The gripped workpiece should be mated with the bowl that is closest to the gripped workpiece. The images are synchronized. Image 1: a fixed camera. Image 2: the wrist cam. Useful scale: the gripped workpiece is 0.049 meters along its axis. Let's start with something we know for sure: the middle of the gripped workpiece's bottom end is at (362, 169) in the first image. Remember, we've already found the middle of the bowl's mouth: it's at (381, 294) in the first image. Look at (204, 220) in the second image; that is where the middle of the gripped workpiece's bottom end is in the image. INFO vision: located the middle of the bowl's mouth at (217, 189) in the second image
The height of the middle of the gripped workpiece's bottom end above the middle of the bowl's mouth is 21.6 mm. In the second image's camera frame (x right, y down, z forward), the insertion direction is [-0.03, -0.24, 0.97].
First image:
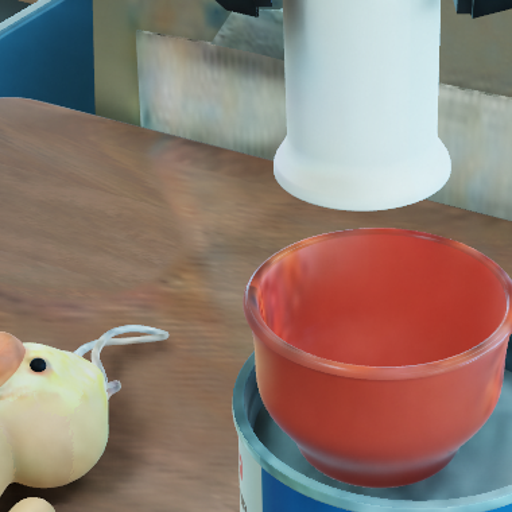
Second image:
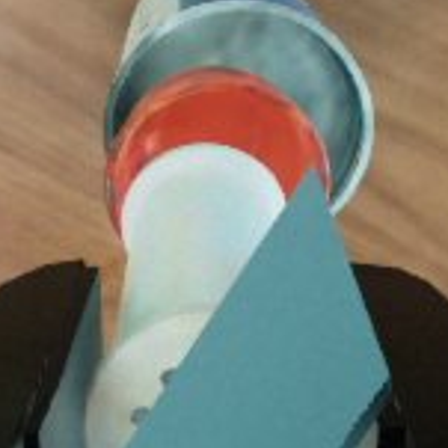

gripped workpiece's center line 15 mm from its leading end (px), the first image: (361, 86)
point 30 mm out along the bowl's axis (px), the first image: (385, 136)
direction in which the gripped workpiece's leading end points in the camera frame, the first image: [0.00, 0.85, 0.53]
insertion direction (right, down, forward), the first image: [-0.02, 0.84, 0.54]
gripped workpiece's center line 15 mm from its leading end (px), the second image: (206, 266)
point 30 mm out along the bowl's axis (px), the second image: (226, 270)
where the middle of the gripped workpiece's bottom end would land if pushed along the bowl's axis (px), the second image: (201, 168)
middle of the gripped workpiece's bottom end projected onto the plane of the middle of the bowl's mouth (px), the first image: (360, 280)

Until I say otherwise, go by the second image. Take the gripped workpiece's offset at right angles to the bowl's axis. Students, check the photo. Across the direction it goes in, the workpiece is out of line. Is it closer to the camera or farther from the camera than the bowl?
Closer

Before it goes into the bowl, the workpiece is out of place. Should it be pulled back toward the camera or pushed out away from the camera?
Pushed out

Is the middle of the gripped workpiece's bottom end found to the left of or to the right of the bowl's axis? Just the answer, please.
left

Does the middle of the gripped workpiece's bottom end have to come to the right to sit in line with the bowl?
yes

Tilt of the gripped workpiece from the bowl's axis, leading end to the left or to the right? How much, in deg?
1 degree right
